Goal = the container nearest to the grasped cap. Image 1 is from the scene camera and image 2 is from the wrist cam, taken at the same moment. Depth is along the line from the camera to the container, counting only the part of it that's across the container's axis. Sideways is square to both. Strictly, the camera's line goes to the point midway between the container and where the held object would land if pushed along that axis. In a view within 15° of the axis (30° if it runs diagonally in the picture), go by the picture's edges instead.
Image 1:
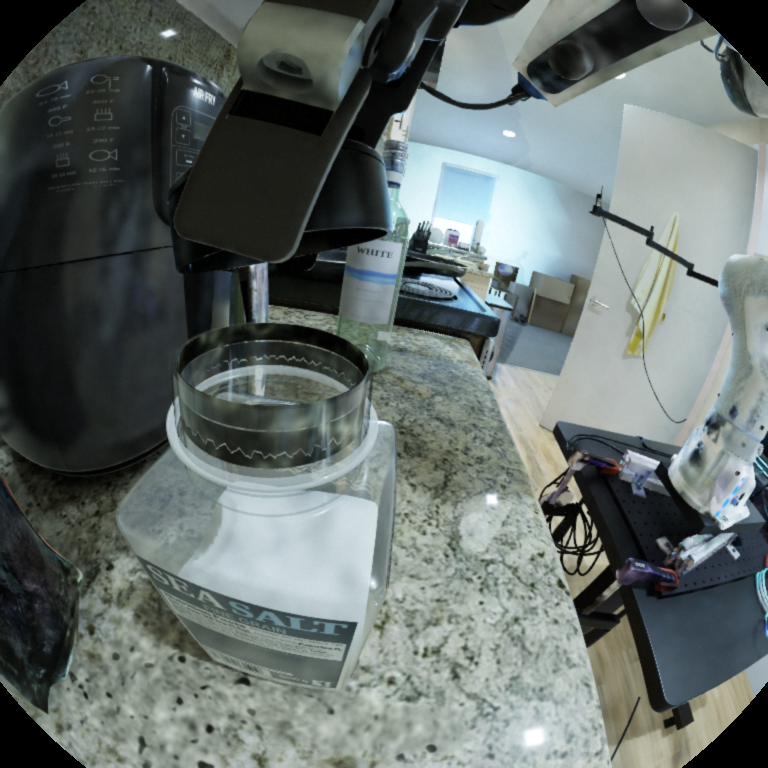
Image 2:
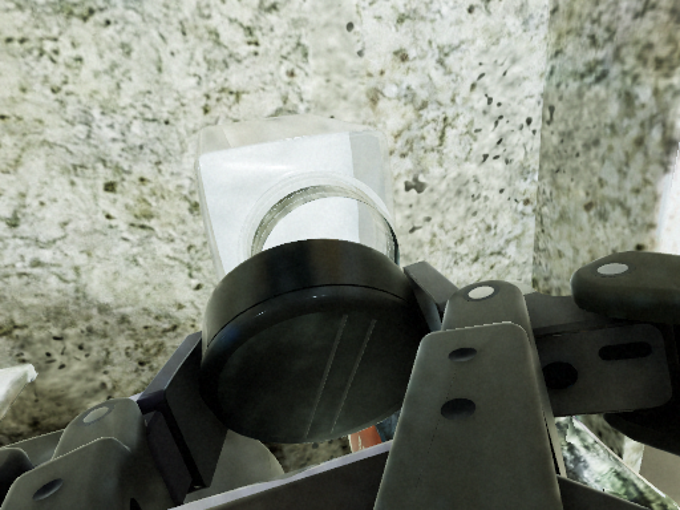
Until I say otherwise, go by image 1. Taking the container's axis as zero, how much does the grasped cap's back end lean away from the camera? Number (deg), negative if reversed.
13
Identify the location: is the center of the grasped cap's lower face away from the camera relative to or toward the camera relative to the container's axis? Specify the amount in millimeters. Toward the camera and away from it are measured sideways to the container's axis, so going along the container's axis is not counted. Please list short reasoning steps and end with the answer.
Image 1: leading end at (285, 250), container at (272, 353)
Image 2: leading end at (311, 320), container at (332, 268)
Let g be the gap along the axis, d the offset away from image 1's camera, and s the offset to the right in image 1
s ≈ 1.3 mm
In image 1 it looks 26.1 mm out along the axis: 0.92 g + 0.4 d = 26.1
In image 2 it looks -12.4 mm across the axis (right is positive): -0.99 d + 0.11 s = -12.4
Solving: g = 22.9 mm, d = 12.7 mm
=> away, 12.7 mm
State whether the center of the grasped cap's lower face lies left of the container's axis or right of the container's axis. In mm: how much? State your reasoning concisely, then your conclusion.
Leading end at (285, 250), container at (272, 353)
Gap along the axis ≈ 23.0 mm
Pushed straight on, it lands at (278, 335)
Its miss has a component of 4.9 px right
Scale that way ≈ 3.88 px/mm
Offset = 4.9 / 3.88 = 1.3 mm
=> right, 1.3 mm
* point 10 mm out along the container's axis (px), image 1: (274, 313)
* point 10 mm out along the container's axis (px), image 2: (341, 281)
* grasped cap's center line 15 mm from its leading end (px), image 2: (319, 367)
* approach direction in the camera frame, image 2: [-0.28, -0.33, 0.90]
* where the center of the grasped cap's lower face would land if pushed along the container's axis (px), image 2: (295, 286)
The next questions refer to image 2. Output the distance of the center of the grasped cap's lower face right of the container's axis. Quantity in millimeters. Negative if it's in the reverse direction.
-12.6
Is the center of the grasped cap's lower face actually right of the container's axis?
no
